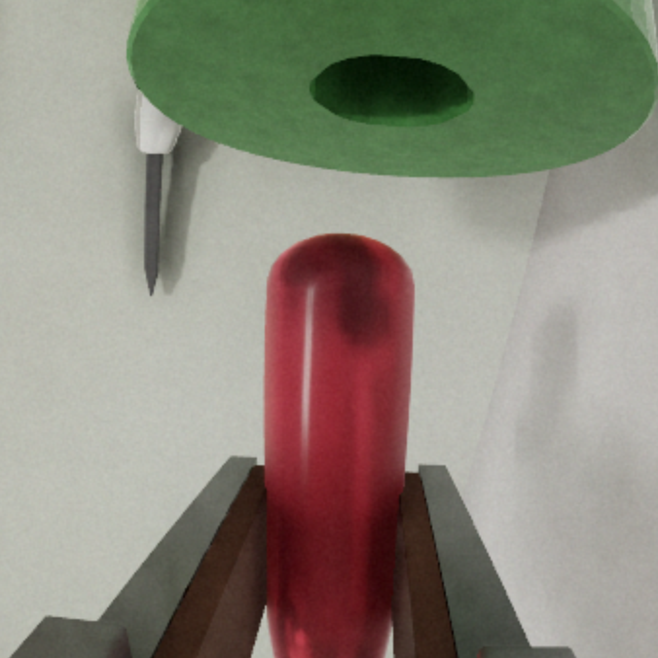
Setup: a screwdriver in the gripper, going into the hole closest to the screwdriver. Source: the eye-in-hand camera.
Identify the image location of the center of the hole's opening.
(391, 94)
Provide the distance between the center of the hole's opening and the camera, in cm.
8.3 cm
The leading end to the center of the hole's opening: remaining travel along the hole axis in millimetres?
21.0 mm
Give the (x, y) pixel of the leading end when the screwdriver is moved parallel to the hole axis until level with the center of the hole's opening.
(354, 85)
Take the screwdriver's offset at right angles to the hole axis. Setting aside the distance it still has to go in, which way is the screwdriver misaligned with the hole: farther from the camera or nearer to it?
Nearer
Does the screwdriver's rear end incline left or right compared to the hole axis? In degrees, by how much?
right, 2°
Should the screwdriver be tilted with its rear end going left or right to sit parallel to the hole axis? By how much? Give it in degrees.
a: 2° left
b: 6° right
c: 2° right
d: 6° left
a
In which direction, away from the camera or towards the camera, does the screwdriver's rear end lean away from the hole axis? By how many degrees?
away, 3°
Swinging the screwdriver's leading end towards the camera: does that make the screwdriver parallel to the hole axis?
no
